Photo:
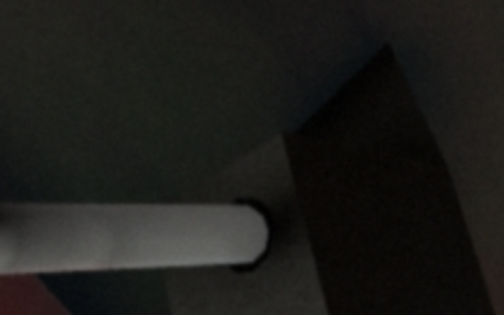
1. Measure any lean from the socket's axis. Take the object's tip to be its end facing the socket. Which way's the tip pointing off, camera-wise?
Away from the camera.
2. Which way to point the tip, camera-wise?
Toward the camera.
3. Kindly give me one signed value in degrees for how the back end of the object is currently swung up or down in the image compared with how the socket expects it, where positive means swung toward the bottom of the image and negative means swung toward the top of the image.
+5.4°
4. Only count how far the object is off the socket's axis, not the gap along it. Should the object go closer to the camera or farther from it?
Farther
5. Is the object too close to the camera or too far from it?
Too close
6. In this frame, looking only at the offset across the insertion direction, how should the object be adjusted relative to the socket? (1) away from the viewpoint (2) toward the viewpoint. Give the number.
1
